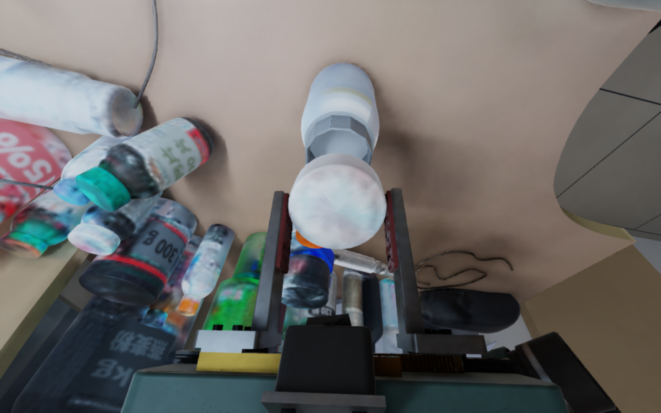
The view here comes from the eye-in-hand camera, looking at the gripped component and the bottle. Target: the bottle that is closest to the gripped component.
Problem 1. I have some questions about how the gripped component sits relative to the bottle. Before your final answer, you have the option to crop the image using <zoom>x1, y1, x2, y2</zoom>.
<zoom>260, 120, 410, 270</zoom>
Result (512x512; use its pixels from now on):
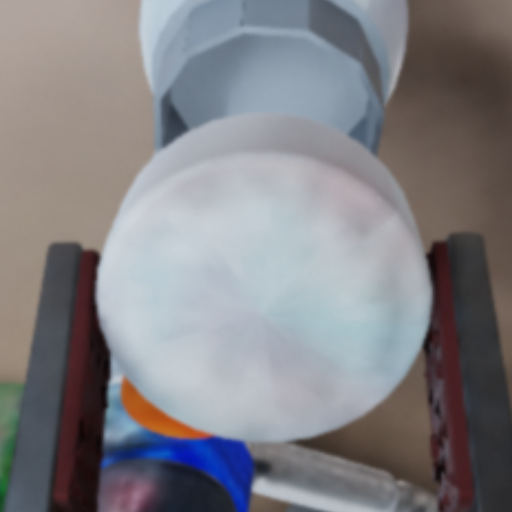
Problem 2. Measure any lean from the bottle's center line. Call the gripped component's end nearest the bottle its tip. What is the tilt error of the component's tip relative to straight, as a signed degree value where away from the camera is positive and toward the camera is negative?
+16.7°
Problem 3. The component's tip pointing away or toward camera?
away
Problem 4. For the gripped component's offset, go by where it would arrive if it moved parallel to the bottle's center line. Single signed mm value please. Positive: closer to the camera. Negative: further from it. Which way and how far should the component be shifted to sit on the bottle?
3.2
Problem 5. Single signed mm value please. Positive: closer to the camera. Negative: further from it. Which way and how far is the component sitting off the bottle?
-3.2
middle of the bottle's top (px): (266, 132)
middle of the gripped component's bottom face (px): (265, 255)
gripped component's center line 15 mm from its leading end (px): (262, 298)
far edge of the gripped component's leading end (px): (257, 377)
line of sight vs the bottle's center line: 35.5 degrees
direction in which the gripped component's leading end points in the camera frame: [0.05, -0.49, 0.87]
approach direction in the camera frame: [0.06, -0.72, 0.69]
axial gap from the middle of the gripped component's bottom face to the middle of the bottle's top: 31.6 mm
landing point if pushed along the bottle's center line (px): (270, 145)
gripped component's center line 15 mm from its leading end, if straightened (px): (261, 320)
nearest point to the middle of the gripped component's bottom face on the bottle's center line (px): (260, 241)
